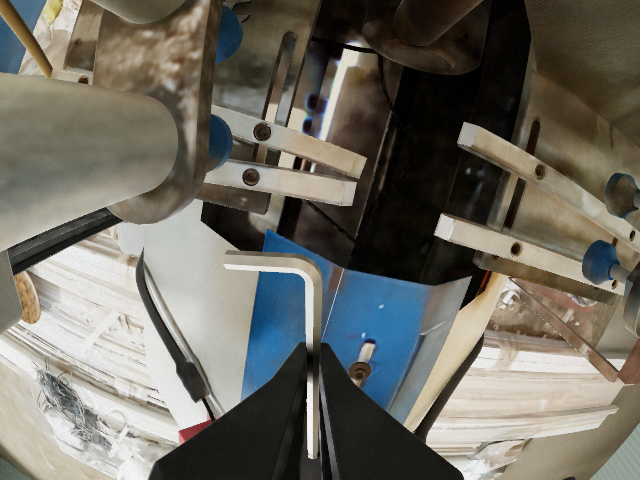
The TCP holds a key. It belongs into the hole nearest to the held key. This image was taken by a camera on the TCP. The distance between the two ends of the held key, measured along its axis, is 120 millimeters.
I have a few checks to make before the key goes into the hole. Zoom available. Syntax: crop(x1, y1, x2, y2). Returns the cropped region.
crop(270, 380, 370, 480)
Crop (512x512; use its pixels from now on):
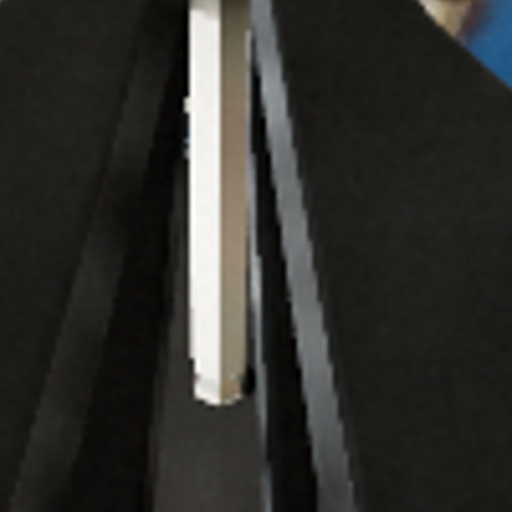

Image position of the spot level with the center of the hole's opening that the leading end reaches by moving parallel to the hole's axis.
(219, 434)

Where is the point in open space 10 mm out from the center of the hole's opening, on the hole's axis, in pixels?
(224, 329)

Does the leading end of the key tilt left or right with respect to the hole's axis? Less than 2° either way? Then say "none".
none

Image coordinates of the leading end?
(219, 390)

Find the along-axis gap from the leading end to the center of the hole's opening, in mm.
9.0

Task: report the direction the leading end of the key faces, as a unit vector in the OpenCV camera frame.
[-0.02, 0.90, 0.43]

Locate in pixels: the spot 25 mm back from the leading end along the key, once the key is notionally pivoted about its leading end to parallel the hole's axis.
(221, 246)

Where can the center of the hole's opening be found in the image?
(224, 380)

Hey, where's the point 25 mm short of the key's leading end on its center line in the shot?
(219, 277)

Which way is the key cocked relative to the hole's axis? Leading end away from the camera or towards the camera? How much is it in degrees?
8.5° away

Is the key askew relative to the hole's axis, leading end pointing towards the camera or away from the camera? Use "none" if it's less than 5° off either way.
Away

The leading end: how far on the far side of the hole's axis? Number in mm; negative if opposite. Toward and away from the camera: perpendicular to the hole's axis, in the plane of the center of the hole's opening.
-7.6

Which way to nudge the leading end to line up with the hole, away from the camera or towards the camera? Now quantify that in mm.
7.6 mm away
